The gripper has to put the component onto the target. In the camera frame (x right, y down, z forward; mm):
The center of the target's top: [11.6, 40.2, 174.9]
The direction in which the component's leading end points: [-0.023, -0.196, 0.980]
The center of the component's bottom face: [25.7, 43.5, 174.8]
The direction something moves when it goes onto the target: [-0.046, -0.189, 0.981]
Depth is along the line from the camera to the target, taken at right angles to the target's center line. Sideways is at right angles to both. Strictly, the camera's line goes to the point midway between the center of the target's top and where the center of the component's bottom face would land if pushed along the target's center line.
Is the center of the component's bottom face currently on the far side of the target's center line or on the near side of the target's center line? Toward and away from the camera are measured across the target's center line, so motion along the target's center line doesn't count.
Far side
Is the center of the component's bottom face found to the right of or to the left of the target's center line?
Right
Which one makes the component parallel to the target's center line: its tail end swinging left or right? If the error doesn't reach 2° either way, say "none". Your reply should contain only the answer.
none
